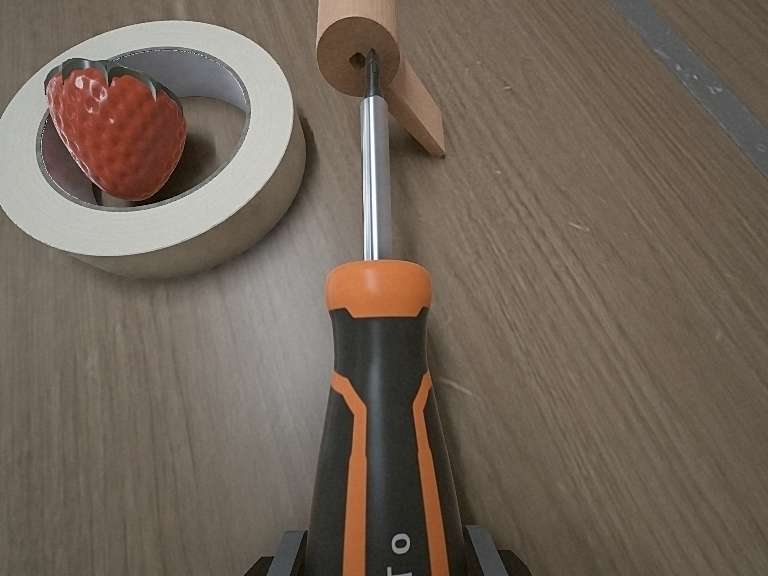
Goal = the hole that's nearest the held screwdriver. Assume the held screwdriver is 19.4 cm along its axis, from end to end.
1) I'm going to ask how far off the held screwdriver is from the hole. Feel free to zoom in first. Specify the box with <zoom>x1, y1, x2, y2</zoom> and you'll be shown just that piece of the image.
<zoom>300, 0, 450, 150</zoom>
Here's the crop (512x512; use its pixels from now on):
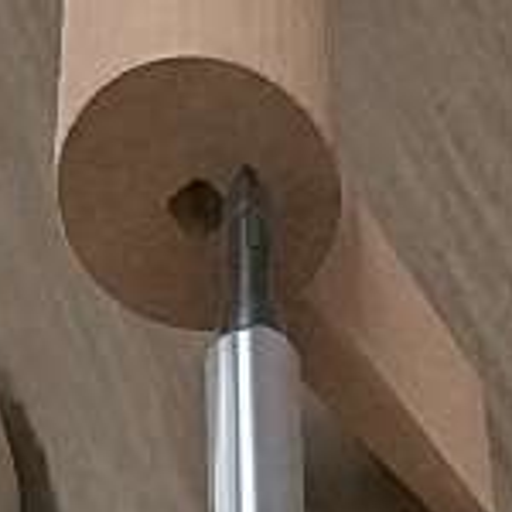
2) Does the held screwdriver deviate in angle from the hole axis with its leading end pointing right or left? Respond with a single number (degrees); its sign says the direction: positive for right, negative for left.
-1
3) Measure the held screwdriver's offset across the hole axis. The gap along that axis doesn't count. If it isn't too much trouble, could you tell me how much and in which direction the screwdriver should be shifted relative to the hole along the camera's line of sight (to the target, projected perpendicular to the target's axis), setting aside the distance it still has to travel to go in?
4.8 mm away from the camera
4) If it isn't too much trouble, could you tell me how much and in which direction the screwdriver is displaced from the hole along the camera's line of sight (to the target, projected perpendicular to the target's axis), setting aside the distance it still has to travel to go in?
4.8 mm toward the camera
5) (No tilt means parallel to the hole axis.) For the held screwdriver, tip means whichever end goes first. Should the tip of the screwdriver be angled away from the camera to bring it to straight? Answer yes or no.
yes
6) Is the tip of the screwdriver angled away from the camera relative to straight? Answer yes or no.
no
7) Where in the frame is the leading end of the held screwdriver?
[247, 170]
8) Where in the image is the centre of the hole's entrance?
[199, 209]
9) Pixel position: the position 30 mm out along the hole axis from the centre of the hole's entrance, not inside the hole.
[198, 457]
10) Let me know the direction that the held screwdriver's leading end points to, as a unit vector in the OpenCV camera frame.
[-0.03, -0.99, 0.15]
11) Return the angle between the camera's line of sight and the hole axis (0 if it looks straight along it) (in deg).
37 degrees
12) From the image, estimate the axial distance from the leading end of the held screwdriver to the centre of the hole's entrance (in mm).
1.2 mm
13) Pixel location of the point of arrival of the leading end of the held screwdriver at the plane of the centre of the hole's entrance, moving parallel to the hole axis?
[247, 161]
